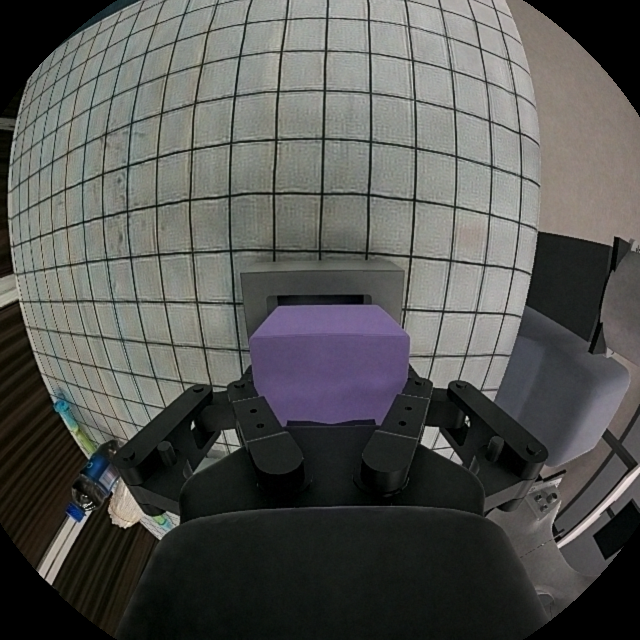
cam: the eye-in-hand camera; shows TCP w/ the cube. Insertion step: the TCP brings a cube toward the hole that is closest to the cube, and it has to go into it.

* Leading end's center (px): (329, 352)
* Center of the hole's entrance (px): (319, 342)
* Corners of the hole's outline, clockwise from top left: (265, 295), (372, 294), (366, 382), (275, 382)
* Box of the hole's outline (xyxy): [265, 294, 372, 382]
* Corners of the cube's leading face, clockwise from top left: (276, 305), (380, 303), (375, 393), (283, 395)
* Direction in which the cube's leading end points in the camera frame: [0.02, -0.24, 0.97]
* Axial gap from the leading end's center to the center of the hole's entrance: 5 mm
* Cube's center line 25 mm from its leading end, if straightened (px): (329, 372)
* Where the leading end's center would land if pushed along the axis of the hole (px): (329, 349)
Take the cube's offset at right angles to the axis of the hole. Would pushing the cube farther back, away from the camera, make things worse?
Yes
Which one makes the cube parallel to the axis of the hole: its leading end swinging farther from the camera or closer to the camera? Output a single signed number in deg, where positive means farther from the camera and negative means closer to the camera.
-7
